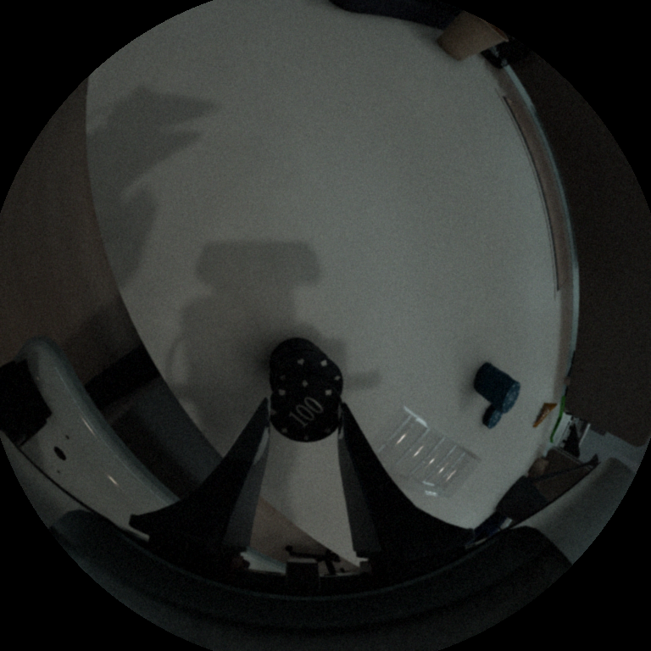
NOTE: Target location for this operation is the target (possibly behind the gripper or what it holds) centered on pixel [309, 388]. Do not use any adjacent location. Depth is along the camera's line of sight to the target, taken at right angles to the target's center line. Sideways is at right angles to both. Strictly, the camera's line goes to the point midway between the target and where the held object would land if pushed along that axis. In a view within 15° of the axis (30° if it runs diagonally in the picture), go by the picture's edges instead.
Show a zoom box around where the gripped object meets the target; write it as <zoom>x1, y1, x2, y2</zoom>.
<zoom>220, 320, 400, 500</zoom>
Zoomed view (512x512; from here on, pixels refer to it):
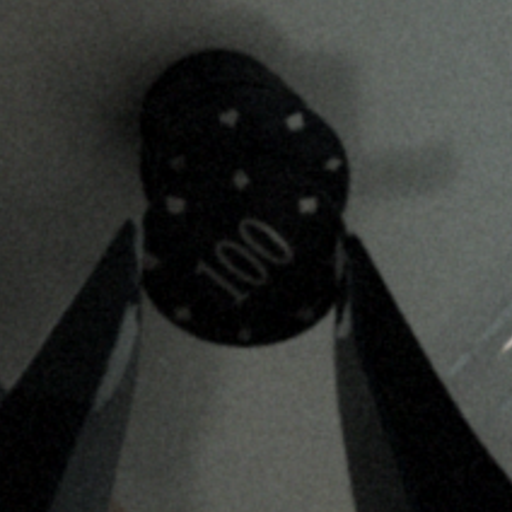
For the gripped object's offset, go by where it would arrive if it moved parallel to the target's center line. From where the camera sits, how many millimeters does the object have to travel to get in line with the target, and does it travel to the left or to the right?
7 mm, to the right
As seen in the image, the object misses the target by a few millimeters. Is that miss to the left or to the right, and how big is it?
To the left, 7 mm
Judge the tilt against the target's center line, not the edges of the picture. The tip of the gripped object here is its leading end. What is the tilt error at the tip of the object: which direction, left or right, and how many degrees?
Right, 12°
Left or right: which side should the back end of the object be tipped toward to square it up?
Right
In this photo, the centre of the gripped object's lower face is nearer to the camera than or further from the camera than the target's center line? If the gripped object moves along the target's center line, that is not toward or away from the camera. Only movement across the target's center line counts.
further
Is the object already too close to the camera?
No
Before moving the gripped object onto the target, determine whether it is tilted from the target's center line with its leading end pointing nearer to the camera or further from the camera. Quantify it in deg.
further, 8 deg
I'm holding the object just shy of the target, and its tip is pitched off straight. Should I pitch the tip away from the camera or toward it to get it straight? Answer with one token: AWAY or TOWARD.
TOWARD
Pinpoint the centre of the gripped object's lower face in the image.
(243, 254)
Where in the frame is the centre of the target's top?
(254, 194)
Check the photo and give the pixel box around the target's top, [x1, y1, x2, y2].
[152, 98, 350, 279]
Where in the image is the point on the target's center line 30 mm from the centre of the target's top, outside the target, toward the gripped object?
(301, 280)
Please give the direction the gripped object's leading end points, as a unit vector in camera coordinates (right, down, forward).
[-0.06, -0.15, 0.99]
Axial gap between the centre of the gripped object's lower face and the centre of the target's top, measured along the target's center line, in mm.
8 mm
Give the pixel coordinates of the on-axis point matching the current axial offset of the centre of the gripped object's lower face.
(265, 214)
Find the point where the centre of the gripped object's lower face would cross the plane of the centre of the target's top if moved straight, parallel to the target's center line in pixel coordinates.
(233, 232)
